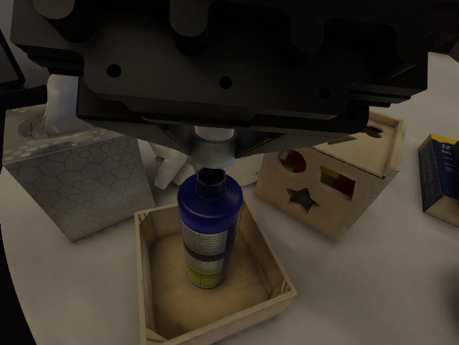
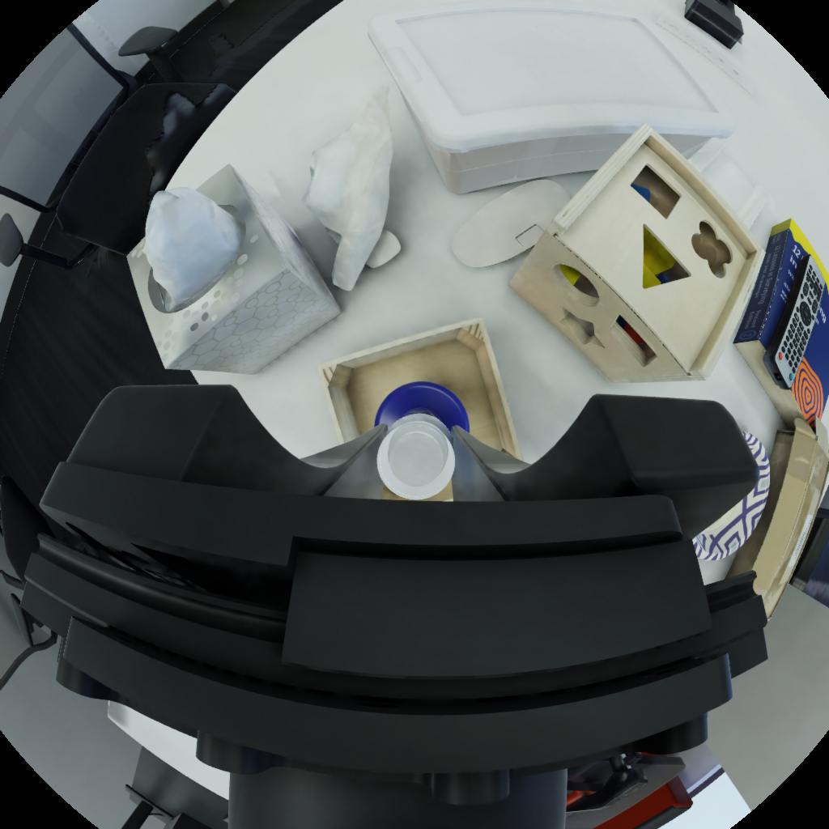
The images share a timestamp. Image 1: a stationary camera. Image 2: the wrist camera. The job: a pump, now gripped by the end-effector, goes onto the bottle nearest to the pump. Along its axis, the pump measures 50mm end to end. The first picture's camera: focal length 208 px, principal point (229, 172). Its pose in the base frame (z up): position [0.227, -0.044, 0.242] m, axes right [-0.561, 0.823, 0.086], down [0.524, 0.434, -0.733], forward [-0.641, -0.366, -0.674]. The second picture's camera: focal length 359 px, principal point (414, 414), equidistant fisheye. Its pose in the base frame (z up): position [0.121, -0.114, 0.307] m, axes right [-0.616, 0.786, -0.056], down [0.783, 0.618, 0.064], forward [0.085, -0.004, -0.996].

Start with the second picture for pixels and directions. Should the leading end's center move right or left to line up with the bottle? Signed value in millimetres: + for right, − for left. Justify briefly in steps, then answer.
Leading end at (419, 447), bottle at (419, 434)
Gap along the axis ≈ 20.0 mm
Pushed straight on, it lands at (421, 440)
Its miss has a component of 1.1 px right
Scale that way ≈ 2.14 px/mm
Offset = 1.1 / 2.14 = 0.5 mm
So: -0.5

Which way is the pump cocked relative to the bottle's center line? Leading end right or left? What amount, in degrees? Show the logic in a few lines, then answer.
Leading end at (419, 447)
50 mm back along its center line: (415, 462)
If it were straight, that would be at (411, 475)
The difference has a component of 4.3 px right
At about 3.63 px/mm, that's 4.3 / 3.63 = 1.2 mm
Its rear end leans asin(1.2 / 50) = 1° that way, so its leading end points left
So: 1° left

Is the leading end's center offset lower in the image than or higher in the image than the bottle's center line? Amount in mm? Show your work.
Leading end at (419, 447), bottle at (419, 434)
Gap along the axis ≈ 20.0 mm
Pushed straight on, it lands at (421, 440)
Its miss has a component of 6.2 px toward the bottom of the picture
Scale that way ≈ 2.12 px/mm
Offset = 6.2 / 2.12 = 2.9 mm
So: 2.9 mm lower

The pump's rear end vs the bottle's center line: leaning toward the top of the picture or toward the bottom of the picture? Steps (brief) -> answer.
Leading end at (419, 447)
50 mm back along its center line: (415, 462)
If it were straight, that would be at (411, 475)
The difference has a component of 12.9 px toward the top of the picture
At about 3.54 px/mm, that's 12.9 / 3.54 = 3.6 mm
Its rear end leans asin(3.6 / 50) = 4° that way, so its leading end points toward the bottom of the picture
So: up
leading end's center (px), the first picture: (213, 155)
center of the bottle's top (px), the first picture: (211, 175)
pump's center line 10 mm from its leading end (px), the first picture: (213, 141)
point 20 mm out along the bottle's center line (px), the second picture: (417, 440)
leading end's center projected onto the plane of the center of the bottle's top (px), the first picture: (212, 178)
